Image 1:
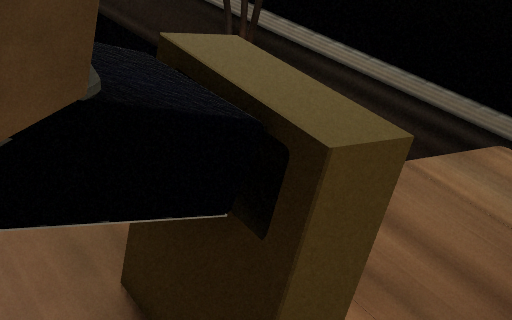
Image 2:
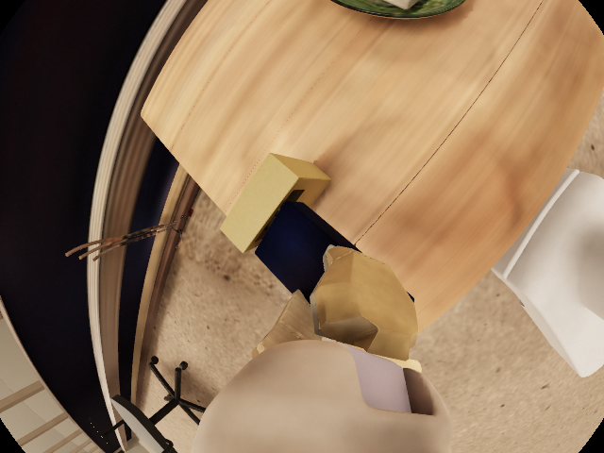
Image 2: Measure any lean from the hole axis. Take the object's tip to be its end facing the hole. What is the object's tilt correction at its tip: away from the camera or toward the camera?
The tip needs 13° toward the camera.
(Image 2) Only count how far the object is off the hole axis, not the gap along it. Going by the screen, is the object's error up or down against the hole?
The error is down on the screen.
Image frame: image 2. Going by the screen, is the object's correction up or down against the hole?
The correction is up on the screen.
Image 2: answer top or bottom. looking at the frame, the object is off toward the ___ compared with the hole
bottom
